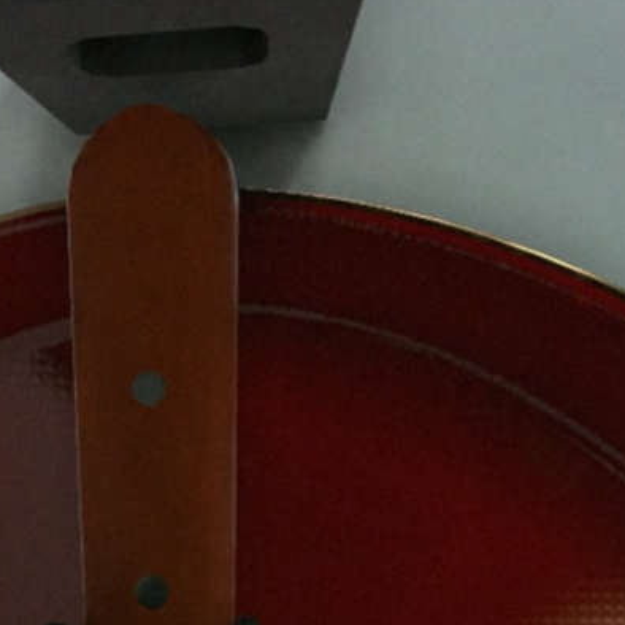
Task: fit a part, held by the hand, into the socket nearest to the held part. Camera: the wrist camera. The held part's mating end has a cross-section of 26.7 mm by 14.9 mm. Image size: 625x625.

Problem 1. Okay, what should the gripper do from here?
Swing the part's rear end 5.1 degrees away from the camera, pivoting on its leading end. Move the part 2.8 mm right and 7.7 mm towards the camera. Then push it straight in.
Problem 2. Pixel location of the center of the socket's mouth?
(169, 54)
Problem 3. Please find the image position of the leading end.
(152, 119)
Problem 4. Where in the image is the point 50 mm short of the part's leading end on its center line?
(157, 431)
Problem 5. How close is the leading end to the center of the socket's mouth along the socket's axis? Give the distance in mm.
7.5 mm
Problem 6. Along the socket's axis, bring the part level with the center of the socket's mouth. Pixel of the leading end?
(151, 71)
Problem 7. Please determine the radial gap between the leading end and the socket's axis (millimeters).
8.2 mm
